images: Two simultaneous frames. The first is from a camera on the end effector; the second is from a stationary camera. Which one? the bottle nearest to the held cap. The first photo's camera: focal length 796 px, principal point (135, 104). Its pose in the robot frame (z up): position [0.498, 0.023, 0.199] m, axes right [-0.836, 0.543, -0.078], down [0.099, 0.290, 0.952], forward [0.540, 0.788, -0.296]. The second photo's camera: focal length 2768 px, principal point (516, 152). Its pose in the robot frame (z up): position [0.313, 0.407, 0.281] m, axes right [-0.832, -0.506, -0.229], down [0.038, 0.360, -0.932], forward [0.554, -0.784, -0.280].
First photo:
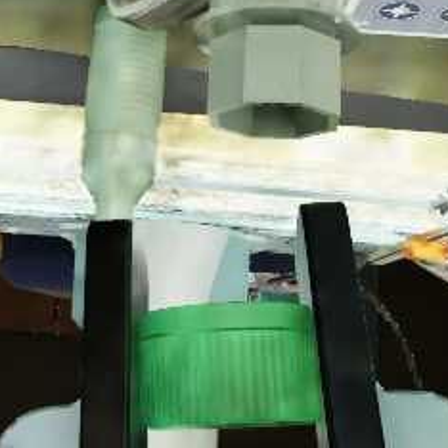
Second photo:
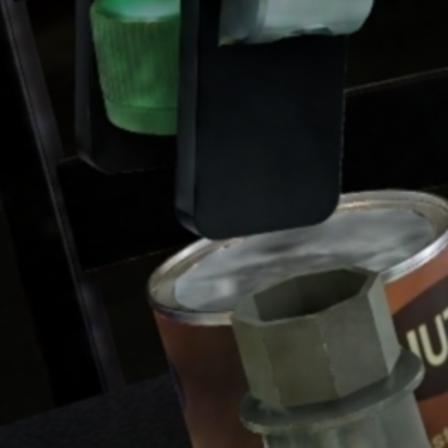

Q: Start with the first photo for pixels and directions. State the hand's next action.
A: Tilt the held cap's tail end 7 degrees to the left and 4 degrees further from the camera, pivoting on its leading end. Move the held cap 6.3 mm to the right and 4.0 mm nearer to the camera. Then guide it straight on.
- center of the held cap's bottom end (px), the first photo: (223, 313)
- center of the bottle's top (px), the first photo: (272, 122)
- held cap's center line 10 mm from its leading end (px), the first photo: (229, 383)
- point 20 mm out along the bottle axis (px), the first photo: (269, 251)
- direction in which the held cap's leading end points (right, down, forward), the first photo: [-0.04, -0.93, 0.37]
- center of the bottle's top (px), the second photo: (305, 294)
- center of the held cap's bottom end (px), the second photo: (203, 99)
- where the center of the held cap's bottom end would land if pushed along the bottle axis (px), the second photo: (259, 297)
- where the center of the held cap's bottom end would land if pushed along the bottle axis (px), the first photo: (232, 127)

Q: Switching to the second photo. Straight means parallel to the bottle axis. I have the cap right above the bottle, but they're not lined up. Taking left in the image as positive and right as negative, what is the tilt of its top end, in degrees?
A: -6°
